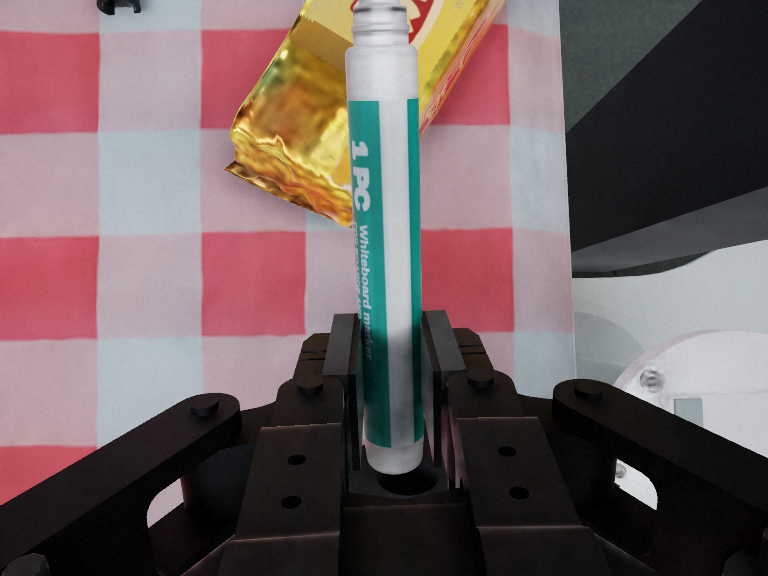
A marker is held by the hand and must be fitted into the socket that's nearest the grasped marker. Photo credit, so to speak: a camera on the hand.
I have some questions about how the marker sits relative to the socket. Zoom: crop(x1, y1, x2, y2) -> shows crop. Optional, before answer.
crop(250, 180, 570, 500)
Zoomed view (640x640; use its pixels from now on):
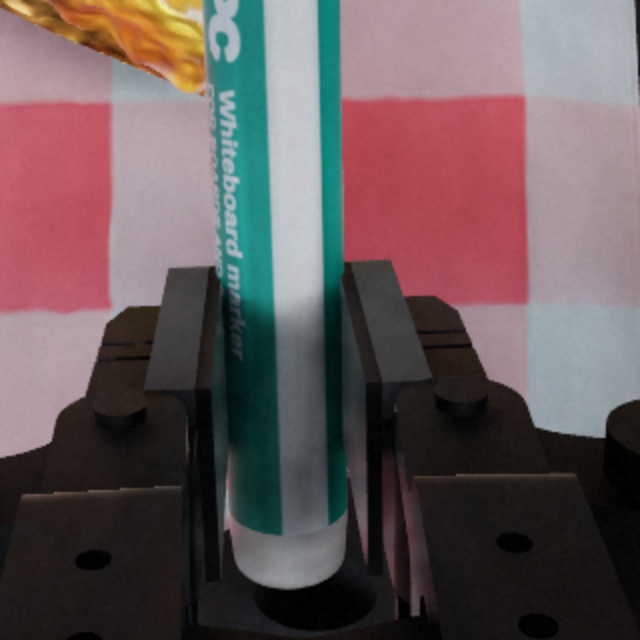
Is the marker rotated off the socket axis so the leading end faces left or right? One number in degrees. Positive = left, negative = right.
-1
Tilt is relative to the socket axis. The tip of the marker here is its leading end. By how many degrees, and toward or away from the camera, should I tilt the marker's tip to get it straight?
2 degrees, away from the camera.
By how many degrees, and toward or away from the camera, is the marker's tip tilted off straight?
2 degrees, toward the camera.
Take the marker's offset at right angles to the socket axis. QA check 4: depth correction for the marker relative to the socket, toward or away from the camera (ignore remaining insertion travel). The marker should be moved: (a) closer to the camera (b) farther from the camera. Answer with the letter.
a
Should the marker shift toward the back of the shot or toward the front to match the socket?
Toward the front
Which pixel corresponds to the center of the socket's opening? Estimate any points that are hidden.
[315, 589]
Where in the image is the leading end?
[289, 560]
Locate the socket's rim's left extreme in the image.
[252, 590]
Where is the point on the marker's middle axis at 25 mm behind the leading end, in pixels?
[284, 389]
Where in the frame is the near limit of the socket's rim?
[316, 631]
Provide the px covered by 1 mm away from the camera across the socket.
4.8
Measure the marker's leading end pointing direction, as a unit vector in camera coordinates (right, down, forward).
[0.03, 0.94, 0.33]
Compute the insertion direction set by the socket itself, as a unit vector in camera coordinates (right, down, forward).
[0.02, 0.94, 0.35]
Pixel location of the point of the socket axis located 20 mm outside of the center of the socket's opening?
[314, 455]
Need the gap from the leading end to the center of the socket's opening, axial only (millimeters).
2.2
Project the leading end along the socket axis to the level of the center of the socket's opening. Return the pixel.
[289, 574]
